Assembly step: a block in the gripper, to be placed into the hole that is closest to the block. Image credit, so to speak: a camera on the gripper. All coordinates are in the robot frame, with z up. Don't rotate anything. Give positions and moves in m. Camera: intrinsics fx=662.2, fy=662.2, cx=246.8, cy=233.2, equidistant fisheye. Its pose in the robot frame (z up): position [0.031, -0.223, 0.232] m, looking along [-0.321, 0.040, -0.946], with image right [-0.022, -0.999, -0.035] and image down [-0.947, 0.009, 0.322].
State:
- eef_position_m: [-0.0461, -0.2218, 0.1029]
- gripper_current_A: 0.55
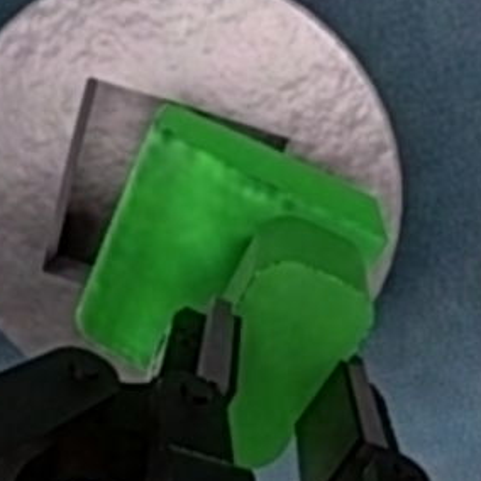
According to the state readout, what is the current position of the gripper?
[-0.0461, -0.2218, 0.1029]
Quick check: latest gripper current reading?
0.55 A
